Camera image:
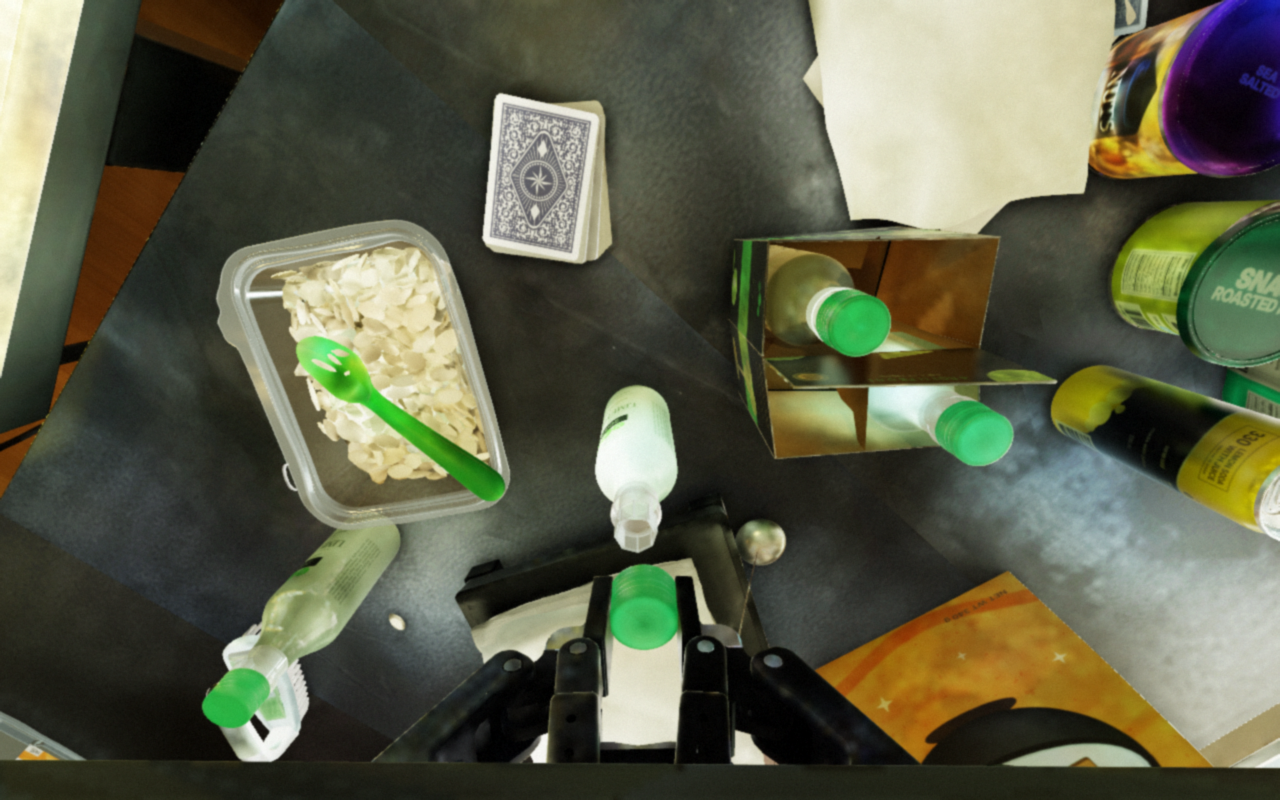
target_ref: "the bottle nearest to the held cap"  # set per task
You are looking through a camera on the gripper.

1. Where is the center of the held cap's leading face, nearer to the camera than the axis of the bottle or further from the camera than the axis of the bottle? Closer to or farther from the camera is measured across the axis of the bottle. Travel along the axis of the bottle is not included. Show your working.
Leading end at [643, 589], bottle at [635, 534]
Gap along the axis ≈ 45.7 mm
Pushed straight on, it lands at [642, 524]
Its miss has a component of 10.3 px nearer to the camera
Scale that way ≈ 1.87 px/mm
Offset = 10.3 / 1.87 = 5.5 mm
So: Nearer
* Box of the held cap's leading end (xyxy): [611, 562, 676, 616]
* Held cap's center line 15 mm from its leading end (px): [643, 618]
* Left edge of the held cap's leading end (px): [610, 589]
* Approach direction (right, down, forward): [0.00, -0.33, 0.95]
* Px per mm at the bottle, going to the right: 2.2
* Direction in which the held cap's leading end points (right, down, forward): [0.01, -0.33, 0.95]
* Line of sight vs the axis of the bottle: 33°
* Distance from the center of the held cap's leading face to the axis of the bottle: 6.4 mm
